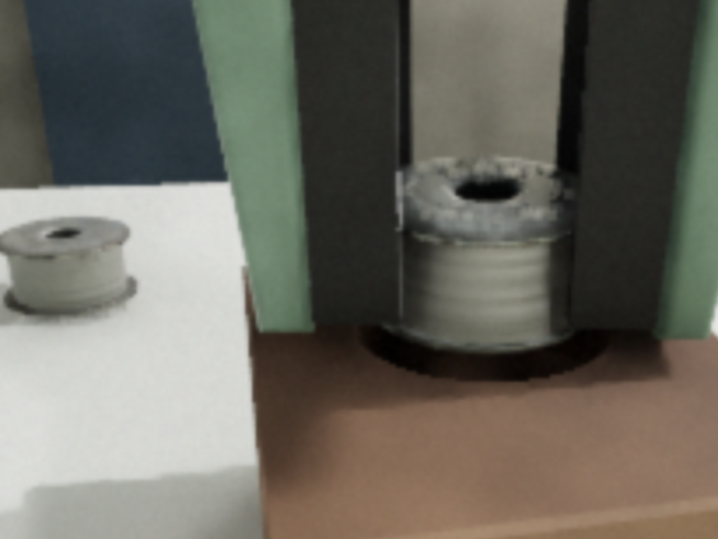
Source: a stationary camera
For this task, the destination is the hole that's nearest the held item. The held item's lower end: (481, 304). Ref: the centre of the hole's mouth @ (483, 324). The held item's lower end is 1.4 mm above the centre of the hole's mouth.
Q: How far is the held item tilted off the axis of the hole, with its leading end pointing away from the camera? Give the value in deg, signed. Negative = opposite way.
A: 5
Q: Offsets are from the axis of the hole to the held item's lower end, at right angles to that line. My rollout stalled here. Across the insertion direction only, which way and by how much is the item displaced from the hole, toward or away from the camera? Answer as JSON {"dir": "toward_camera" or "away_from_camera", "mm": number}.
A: {"dir": "away_from_camera", "mm": 1.5}
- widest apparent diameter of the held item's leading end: 226 px
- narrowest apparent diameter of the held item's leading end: 103 px
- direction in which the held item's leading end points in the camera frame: [-0.02, 0.87, 0.50]
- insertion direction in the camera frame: [-0.02, 0.90, 0.43]
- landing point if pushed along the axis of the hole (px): (481, 317)
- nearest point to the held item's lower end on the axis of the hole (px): (484, 310)
